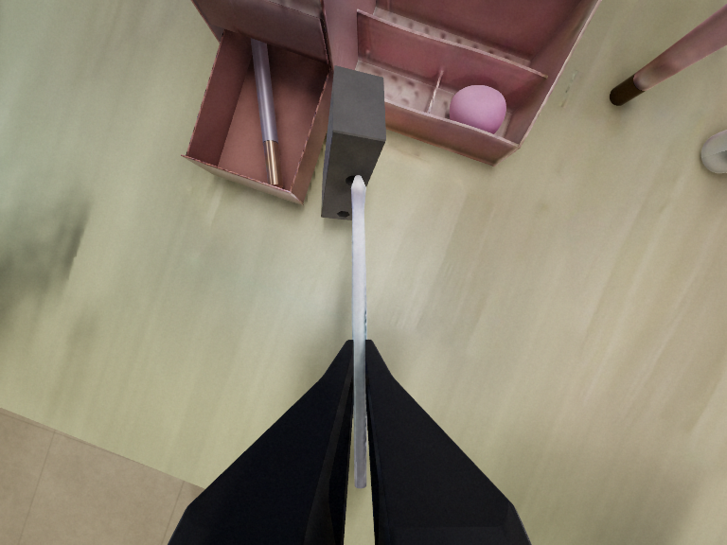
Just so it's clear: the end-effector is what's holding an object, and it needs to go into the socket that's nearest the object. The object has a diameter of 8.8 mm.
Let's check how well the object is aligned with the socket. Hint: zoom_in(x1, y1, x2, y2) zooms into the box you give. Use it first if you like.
zoom_in(320, 150, 420, 250)
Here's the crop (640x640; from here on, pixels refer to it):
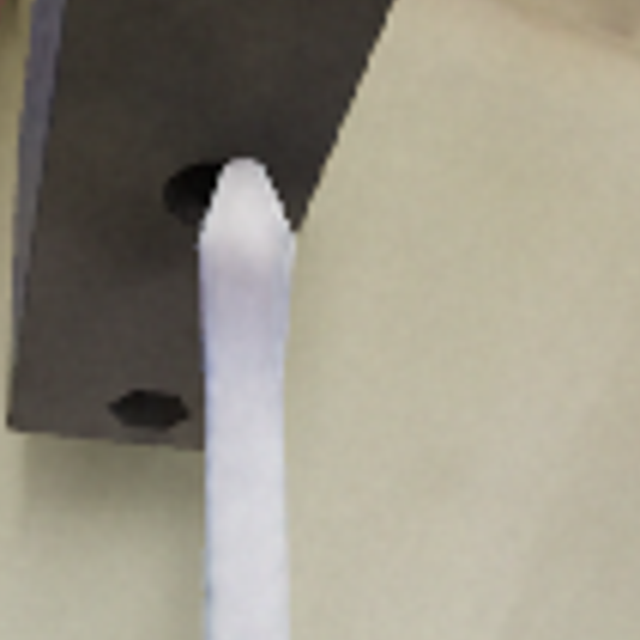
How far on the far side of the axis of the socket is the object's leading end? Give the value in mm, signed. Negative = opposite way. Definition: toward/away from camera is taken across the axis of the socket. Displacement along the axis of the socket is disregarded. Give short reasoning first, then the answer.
Leading end at (243, 173), socket at (218, 197)
Gap along the axis ≈ 2.4 mm
Pushed straight in, it lands at (243, 151)
Its miss has a component of 46.3 px nearer to the camera
Scale that way ≈ 6.78 px/mm
Offset = 46.3 / 6.78 = 6.8 mm
Answer: -6.8
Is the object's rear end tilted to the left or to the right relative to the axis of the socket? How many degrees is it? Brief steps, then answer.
Leading end at (243, 173)
30 mm back along its center line: (245, 459)
If it were straight, that would be at (245, 472)
The difference has a component of 0.0 px to the left
At about 11.48 px/mm, that's 0.0 / 11.48 = 0.0 mm
Its rear end leans asin(0.0 / 30) = 0° that way
Answer: 0 degrees
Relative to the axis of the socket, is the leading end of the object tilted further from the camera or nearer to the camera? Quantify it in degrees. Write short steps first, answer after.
If it were straight, the object would be seen about 53° from end-on
It's seen about 49° from end-on
Its rear end leans 53 - 49 = 4° nearer to the camera, so its leading end points further from the camera
Answer: Further, 4 degrees
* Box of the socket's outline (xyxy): [162, 161, 273, 230]
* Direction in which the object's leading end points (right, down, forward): [-0.01, -0.95, 0.32]
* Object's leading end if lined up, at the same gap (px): (218, 219)
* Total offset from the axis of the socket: 7.3 mm
